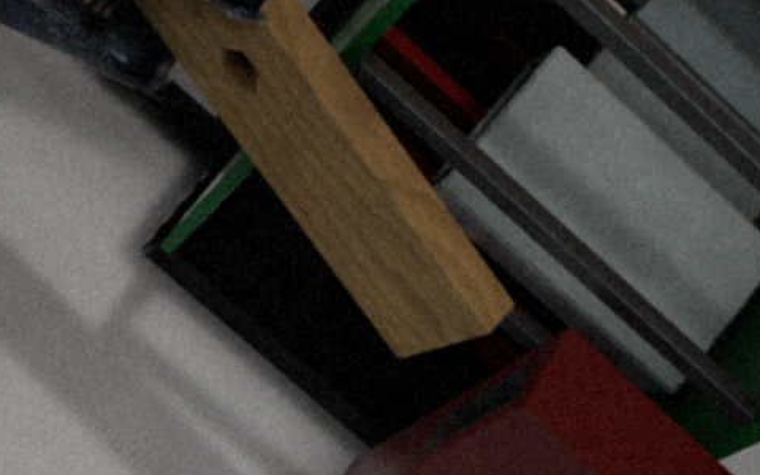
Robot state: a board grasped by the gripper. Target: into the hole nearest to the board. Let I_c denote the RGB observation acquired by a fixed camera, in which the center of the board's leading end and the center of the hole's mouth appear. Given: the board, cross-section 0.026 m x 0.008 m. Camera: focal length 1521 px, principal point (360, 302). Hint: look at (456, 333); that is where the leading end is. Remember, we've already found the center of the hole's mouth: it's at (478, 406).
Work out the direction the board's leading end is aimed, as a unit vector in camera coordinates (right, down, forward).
[0.58, 0.79, 0.20]

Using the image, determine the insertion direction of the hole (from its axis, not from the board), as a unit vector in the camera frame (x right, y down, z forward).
[0.74, 0.66, 0.14]

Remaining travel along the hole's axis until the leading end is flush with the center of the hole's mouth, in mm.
13.7 mm

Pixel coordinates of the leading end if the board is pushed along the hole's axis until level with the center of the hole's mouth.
(515, 387)

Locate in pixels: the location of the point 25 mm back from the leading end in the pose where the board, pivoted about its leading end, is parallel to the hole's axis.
(345, 233)

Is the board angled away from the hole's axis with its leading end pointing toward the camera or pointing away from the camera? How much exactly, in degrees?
3.8° away

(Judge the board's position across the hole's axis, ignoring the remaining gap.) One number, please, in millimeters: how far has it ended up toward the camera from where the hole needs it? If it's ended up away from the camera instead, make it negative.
+10.7 mm

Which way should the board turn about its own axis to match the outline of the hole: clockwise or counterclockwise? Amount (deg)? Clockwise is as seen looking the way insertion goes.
6.1° counterclockwise

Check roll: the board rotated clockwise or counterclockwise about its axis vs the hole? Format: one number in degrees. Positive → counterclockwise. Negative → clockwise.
-6.1
